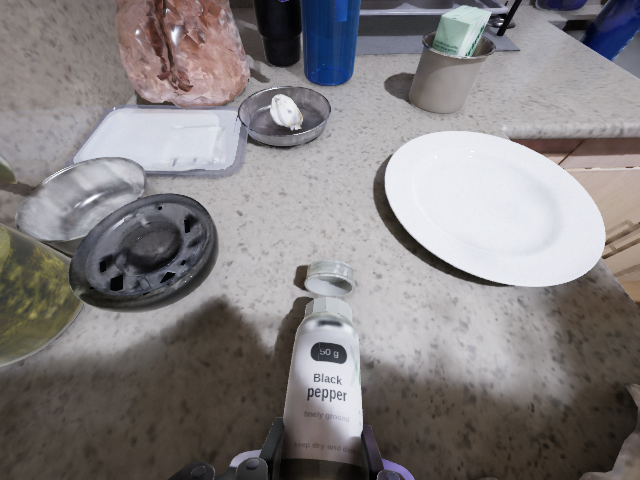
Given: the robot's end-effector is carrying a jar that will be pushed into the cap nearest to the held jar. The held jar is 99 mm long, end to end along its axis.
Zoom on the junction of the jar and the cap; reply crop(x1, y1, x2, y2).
crop(170, 200, 450, 480)
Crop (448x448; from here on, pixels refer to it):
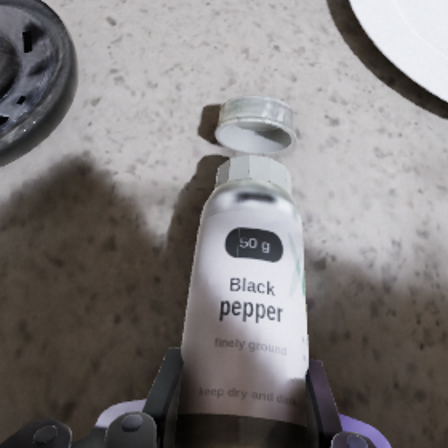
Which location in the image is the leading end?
[253, 177]
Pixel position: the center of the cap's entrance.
[255, 138]
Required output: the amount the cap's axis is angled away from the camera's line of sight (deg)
65°
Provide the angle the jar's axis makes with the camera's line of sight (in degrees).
57°
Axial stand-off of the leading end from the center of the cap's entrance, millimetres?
21 mm
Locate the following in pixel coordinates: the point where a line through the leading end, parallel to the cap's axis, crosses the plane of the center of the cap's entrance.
[255, 138]
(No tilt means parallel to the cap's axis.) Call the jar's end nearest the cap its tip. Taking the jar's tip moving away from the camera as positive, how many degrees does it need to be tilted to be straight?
-13°
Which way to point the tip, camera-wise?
Toward the camera.
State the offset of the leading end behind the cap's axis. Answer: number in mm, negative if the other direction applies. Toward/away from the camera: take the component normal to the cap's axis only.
0
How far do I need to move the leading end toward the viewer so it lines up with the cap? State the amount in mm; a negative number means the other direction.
0
